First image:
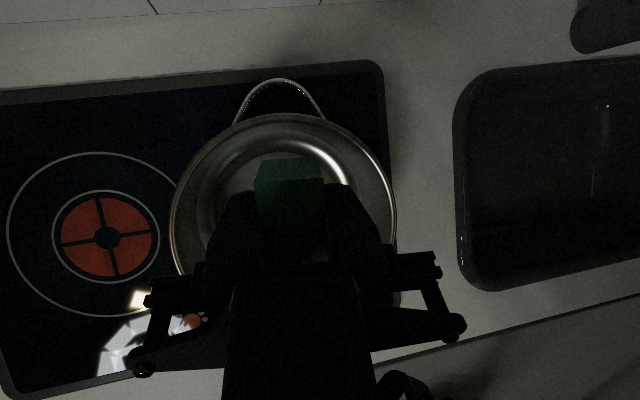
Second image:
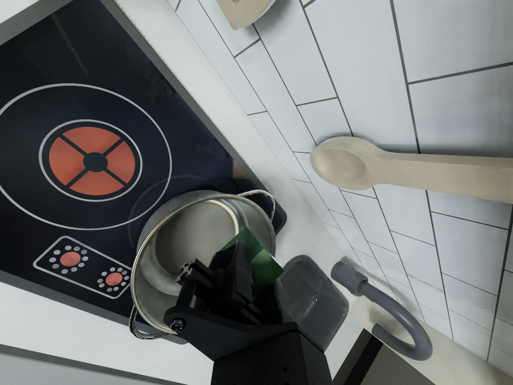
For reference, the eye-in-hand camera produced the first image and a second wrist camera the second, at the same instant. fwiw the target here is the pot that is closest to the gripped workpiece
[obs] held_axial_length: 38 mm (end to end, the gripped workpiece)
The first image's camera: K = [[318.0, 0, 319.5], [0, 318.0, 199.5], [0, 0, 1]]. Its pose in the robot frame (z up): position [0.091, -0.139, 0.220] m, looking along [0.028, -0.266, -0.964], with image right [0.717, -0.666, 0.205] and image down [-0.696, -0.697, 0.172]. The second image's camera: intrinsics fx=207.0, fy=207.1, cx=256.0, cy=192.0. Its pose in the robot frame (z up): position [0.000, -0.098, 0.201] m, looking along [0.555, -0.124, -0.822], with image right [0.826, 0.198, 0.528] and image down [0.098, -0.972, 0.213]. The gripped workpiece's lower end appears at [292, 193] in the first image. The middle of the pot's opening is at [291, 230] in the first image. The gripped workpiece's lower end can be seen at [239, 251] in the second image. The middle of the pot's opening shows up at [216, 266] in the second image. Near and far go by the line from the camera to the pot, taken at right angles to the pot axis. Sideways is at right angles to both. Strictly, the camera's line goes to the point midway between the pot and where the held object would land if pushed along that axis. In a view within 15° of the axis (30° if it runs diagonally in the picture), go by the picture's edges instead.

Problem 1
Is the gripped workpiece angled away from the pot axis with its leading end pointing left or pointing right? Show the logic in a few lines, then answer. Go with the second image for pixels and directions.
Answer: Leading end at [239, 251]
30 mm back along its center line: [250, 272]
If it were straight, that would be at [258, 270]
The difference has a component of 7.4 px left
At about 1.48 px/mm, that's 7.4 / 1.48 = 5.0 mm
Its rear end leans asin(5.0 / 30) = 10° that way, so its leading end points right
Answer: Right
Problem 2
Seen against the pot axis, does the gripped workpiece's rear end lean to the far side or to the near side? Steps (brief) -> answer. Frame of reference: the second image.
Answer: If it were straight, the gripped workpiece would be seen about 39° from end-on
It's seen about 33° from end-on
Its rear end leans 39 - 33 = 6° to the near side, so its leading end points to the far side
Answer: Near side
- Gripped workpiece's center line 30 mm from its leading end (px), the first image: [292, 216]
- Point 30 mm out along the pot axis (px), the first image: [298, 248]
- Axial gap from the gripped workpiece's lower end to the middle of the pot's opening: 6.2 mm
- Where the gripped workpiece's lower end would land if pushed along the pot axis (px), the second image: [235, 247]
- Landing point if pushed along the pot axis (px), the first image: [290, 191]
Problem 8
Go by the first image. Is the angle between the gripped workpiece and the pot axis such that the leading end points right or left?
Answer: Right
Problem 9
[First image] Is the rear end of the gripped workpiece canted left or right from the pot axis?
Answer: Left
